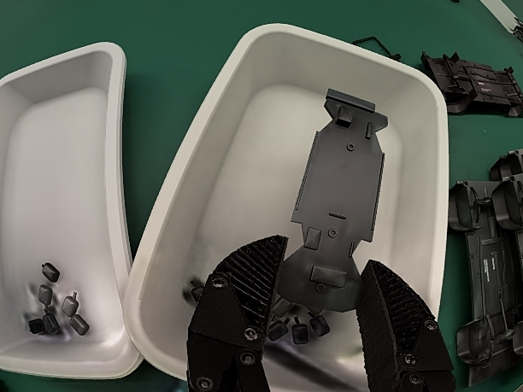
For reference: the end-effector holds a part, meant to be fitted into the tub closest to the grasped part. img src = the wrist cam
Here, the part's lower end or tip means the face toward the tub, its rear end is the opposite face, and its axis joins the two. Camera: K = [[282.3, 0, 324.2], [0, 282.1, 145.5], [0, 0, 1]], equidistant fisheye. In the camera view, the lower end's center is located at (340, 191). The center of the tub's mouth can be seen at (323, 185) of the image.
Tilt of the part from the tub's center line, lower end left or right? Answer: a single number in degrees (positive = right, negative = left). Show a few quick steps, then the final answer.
Lower end at (340, 191)
10 mm back along its center line: (345, 186)
If it were straight, that would be at (345, 186)
The difference has a component of 0.1 px left
At about 1.75 px/mm, that's 0.1 / 1.75 = 0.1 mm
Its rear end leans asin(0.1 / 10) = 1° that way, so its lower end points right
Answer: 1
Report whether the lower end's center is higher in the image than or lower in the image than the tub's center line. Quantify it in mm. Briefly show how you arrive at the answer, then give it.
Lower end at (340, 191), tub at (323, 185)
Gap along the axis ≈ 8.9 mm
Pushed straight in, it lands at (335, 196)
Its miss has a component of 9.7 px down in the image
Scale that way ≈ 1.56 px/mm
Offset = 9.7 / 1.56 = 6.2 mm
Answer: Lower, 6.2 mm
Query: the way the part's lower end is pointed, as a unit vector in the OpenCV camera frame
[-0.23, 0.44, 0.87]
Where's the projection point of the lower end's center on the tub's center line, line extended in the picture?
(326, 180)
